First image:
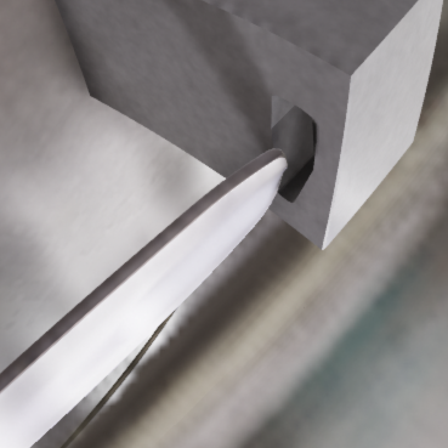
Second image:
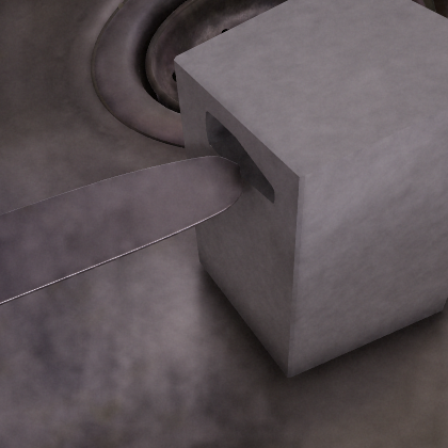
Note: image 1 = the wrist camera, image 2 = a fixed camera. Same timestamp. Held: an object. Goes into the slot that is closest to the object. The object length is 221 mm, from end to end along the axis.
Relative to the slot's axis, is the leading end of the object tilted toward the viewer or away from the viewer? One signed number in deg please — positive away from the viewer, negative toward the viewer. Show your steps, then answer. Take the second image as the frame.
If it were straight, the object would be seen about 69° from end-on
It's seen about 71° from end-on
Its back end leans 71 - 69 = 2° away from the viewer, so its leading end points toward the viewer
Final answer: -2
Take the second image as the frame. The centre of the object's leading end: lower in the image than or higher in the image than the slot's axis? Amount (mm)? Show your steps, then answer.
Leading end at (241, 169), slot at (237, 157)
Gap along the axis ≈ 0.4 mm
Pushed straight in, it lands at (243, 167)
Its miss has a component of 11.9 px toward the bottom of the picture
Scale that way ≈ 6.71 px/mm
Offset = 11.9 / 6.71 = 1.8 mm
Final answer: lower, 1.8 mm
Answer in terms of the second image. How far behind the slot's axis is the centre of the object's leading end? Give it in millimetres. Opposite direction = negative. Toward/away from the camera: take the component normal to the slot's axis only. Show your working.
The second image: leading end at (241, 169), slot at (237, 157)
The first image: leading end at (284, 163), slot at (291, 157)
Let g be the gap along the axis, d the offset away from the second image's camera, and s the offset downward in the second image
s ≈ 1.8 mm
In the second image it looks 0.2 mm out along the axis: 0.94 g + 0.35 d = 0.2
In the first image it looks -0.1 mm across the axis (down is positive): -0.92 d - 0.38 s = -0.1
Solving: g = 0.4 mm, d = -0.6 mm
Final answer: -0.6
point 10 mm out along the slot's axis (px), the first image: (249, 201)
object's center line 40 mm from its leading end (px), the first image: (91, 360)
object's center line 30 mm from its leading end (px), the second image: (53, 242)
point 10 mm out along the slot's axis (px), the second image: (176, 187)
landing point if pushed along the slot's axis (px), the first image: (286, 161)
